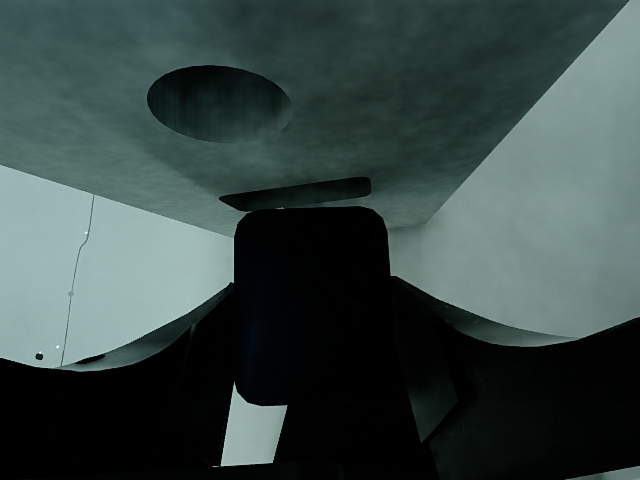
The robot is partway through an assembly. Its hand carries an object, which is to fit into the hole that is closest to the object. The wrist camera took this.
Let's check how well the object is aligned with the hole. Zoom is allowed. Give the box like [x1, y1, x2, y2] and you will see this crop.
[140, 120, 500, 480]
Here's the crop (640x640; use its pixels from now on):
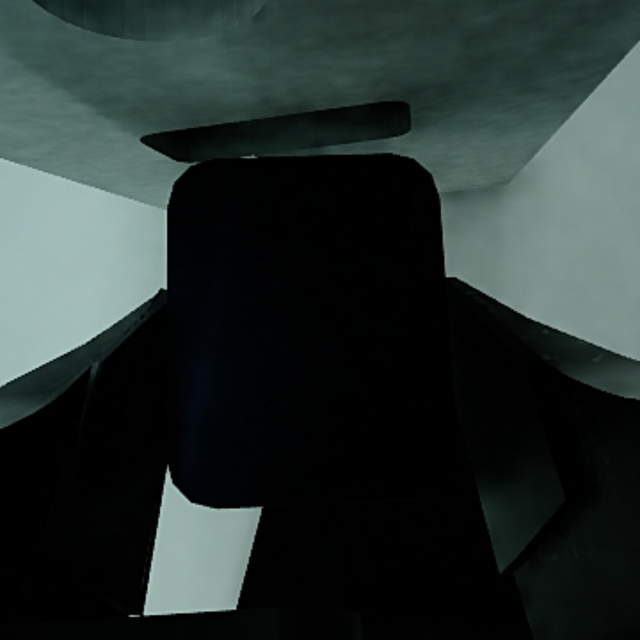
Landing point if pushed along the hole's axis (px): (301, 137)
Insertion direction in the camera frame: [-0.09, -0.99, 0.15]
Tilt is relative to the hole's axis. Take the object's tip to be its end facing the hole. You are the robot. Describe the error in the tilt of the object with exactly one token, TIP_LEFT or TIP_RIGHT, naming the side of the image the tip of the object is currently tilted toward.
TIP_RIGHT
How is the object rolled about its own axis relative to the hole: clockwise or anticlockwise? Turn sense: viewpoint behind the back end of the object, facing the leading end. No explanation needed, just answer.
Clockwise
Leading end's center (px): (303, 165)
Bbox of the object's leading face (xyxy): [190, 148, 413, 179]
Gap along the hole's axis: 7.6 mm
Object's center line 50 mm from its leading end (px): (309, 361)
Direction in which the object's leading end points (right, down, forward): [-0.04, -0.99, 0.16]
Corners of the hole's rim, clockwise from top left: (129, 136), (410, 97), (411, 135), (182, 164)
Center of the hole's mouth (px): (280, 136)
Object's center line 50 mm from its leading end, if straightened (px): (320, 360)
